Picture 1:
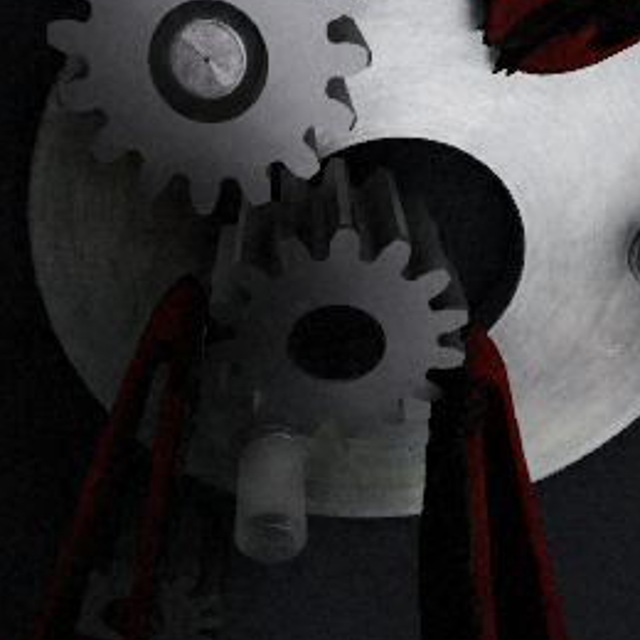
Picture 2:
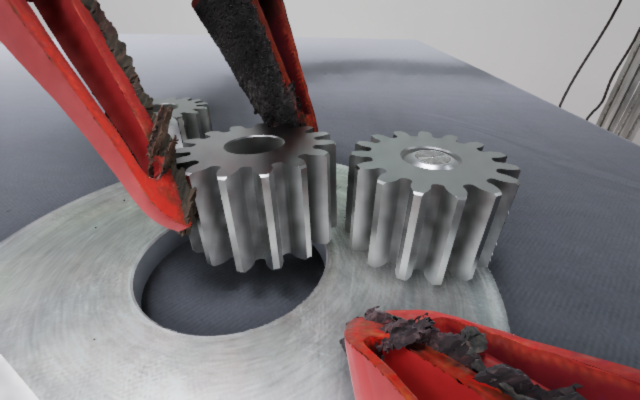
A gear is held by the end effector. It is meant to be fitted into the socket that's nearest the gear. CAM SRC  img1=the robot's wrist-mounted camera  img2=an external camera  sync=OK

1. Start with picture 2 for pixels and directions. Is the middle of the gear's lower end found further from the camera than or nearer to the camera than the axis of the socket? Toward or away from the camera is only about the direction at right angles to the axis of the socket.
further
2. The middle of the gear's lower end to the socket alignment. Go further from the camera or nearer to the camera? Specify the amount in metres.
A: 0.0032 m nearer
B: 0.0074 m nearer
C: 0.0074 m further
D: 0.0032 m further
B
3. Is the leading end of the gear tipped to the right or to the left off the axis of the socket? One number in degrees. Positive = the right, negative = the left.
1.9
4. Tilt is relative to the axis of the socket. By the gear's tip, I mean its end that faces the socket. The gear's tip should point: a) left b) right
a
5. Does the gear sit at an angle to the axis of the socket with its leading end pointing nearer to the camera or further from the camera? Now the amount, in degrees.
nearer, 3.2°
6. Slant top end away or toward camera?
toward
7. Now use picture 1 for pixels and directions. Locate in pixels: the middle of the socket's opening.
[389, 268]
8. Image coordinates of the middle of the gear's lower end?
[329, 263]
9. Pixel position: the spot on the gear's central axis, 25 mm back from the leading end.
[335, 344]
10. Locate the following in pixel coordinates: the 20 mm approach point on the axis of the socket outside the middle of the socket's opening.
[405, 324]
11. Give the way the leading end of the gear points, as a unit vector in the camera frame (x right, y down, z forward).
[0.03, -0.58, 0.81]
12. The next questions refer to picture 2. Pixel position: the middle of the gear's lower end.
[265, 225]
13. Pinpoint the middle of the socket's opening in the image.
[235, 253]
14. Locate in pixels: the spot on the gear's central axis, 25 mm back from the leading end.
[254, 144]
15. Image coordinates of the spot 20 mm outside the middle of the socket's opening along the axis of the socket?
[224, 190]
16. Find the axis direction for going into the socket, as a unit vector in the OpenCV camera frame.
[-0.01, 0.86, 0.52]
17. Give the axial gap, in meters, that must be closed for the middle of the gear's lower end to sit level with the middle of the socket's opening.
0.0028 m
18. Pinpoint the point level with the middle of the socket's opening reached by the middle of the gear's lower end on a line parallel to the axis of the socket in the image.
[266, 233]
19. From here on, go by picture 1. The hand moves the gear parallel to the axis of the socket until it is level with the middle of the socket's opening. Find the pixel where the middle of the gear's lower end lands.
[328, 256]
